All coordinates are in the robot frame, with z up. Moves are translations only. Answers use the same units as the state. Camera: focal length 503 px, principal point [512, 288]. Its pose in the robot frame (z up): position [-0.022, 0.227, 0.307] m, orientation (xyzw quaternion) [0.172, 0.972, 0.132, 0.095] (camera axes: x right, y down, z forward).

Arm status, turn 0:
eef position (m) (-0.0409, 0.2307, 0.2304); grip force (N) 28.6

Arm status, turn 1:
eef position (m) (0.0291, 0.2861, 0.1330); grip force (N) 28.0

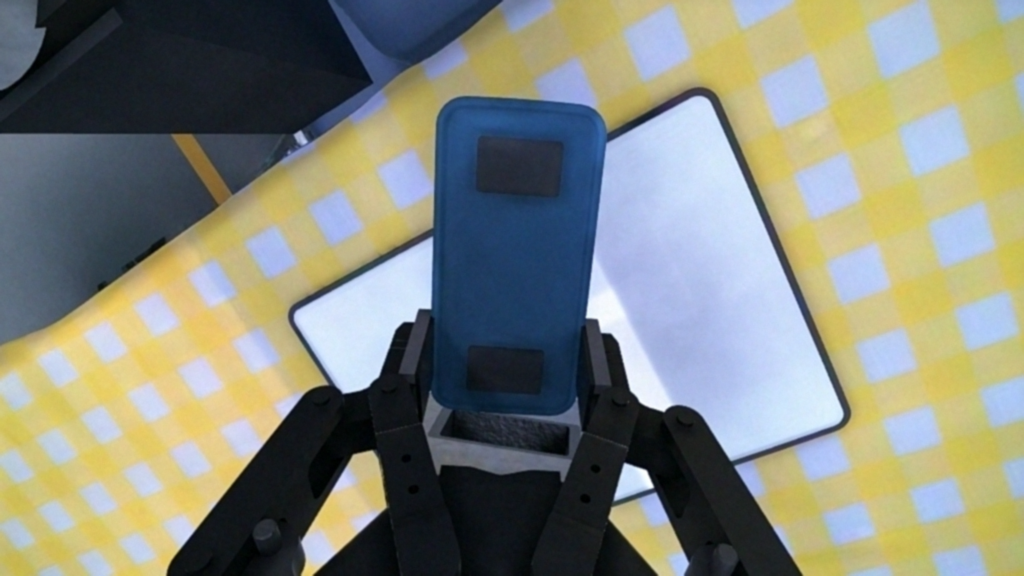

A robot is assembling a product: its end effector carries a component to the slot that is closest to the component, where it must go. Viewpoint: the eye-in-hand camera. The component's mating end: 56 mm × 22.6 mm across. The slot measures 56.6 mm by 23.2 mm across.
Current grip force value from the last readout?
28.0 N

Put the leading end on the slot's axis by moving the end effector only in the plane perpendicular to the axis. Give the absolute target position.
(0.0279, 0.2867, 0.1147)
